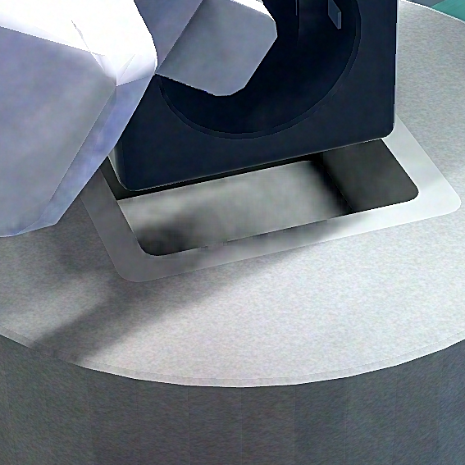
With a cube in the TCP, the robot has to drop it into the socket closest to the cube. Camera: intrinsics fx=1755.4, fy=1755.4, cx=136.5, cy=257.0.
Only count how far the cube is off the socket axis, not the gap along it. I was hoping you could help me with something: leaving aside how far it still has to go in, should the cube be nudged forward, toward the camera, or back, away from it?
back

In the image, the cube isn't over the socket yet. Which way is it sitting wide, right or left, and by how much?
Left, 3.4 mm

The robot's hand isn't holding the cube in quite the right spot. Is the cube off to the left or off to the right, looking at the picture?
It's off to the left.

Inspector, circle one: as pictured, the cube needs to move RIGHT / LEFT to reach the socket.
Right

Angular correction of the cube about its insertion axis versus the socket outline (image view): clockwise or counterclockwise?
counterclockwise

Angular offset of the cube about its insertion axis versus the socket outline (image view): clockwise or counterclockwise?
clockwise

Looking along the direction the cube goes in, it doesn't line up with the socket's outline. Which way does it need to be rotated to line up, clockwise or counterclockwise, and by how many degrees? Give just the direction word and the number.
counterclockwise 2
